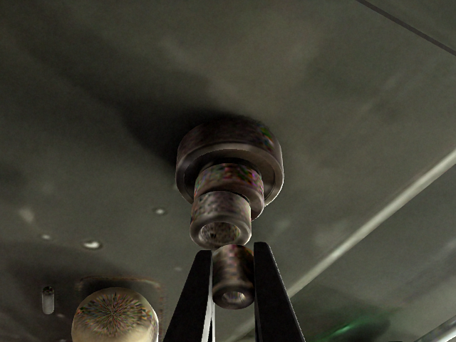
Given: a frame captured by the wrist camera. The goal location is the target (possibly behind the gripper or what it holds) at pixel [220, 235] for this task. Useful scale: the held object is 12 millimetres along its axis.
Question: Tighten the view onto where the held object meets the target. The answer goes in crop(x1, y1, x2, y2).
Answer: crop(150, 172, 320, 342)
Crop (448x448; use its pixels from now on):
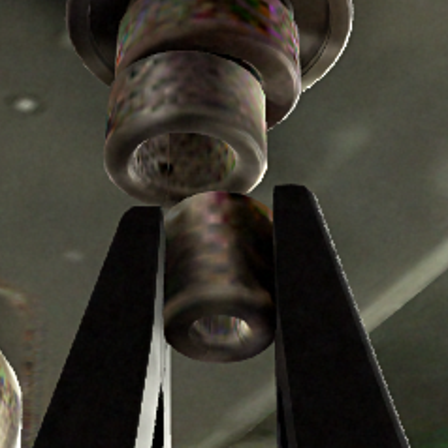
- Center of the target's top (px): (185, 168)
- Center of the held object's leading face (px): (220, 222)
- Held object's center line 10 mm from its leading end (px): (221, 311)
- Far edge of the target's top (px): (186, 215)
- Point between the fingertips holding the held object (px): (218, 227)
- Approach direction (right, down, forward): [0.00, -0.73, 0.69]
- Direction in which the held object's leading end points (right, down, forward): [0.00, -0.69, 0.72]
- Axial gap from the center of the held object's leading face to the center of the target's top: 4.7 mm
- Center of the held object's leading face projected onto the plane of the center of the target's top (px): (219, 182)

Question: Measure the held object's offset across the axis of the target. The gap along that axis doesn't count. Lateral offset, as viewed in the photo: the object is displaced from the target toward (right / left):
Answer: Right

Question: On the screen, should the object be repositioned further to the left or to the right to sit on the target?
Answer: It should be repositioned further to the left.

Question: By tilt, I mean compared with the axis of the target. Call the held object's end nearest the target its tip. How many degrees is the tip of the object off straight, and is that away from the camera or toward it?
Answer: 3°, away from the camera

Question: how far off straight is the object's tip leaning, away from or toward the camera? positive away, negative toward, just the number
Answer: +3°

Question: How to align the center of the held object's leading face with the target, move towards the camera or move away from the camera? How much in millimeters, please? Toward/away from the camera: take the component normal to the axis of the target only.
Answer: Towards, 2.3 mm

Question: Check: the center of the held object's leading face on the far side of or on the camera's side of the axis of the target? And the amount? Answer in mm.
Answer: Far side, 2.3 mm
